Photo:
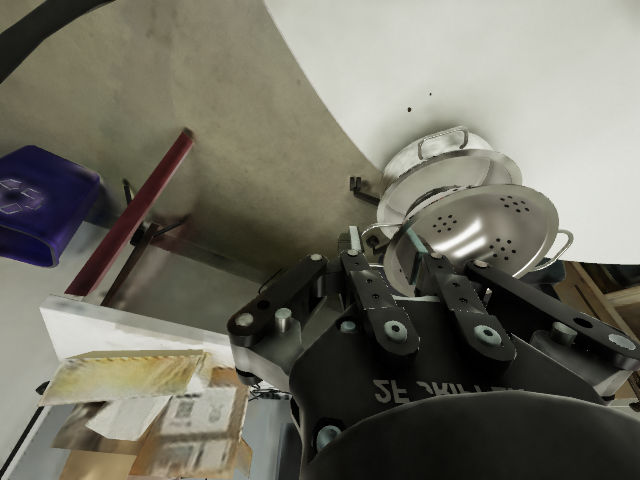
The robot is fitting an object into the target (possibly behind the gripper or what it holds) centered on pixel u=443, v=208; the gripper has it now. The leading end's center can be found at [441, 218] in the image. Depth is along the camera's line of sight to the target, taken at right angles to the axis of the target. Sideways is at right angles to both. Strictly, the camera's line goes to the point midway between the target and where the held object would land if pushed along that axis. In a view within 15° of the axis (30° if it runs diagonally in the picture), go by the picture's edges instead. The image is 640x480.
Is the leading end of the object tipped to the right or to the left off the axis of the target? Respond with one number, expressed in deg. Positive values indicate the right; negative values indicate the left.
-7
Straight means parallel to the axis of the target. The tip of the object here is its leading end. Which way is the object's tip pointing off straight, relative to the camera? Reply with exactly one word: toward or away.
away
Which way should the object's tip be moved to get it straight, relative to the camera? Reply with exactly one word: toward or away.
toward
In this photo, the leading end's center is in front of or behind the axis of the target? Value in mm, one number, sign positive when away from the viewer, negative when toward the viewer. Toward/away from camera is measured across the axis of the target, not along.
+0.5
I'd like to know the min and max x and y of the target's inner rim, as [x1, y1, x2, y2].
[383, 156, 513, 244]
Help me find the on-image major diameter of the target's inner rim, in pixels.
136 px
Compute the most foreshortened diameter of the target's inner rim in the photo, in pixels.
79 px
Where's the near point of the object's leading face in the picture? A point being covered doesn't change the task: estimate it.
[429, 190]
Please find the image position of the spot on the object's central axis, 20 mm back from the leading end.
[451, 235]
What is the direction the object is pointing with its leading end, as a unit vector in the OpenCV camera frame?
[0.02, -0.65, 0.76]
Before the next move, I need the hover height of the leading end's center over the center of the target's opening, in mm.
7.6 mm
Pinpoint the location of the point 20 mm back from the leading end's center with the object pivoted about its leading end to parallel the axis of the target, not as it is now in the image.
[449, 239]
